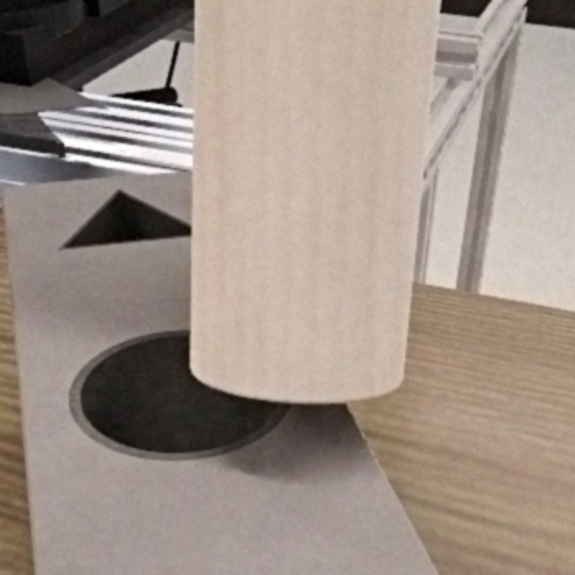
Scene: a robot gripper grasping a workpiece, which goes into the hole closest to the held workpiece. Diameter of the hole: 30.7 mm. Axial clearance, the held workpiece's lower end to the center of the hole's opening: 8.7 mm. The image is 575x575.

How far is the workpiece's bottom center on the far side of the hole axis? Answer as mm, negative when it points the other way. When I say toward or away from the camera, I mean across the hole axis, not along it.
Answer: -9
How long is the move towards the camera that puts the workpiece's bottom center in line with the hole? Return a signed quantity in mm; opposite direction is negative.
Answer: -9
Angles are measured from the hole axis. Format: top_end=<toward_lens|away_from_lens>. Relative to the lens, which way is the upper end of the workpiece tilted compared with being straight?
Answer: top_end=away_from_lens
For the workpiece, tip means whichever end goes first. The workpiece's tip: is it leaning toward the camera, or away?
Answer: toward
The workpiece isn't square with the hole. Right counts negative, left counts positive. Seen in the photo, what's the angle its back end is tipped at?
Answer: -4°
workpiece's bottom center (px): [296, 375]
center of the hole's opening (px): [182, 389]
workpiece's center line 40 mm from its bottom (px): [313, 65]
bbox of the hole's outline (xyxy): [80, 335, 281, 453]
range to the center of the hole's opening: 14.1 cm
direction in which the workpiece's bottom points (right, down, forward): [-0.06, 0.93, 0.35]
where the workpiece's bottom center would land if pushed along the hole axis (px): [295, 423]
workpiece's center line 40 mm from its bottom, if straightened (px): [302, 79]
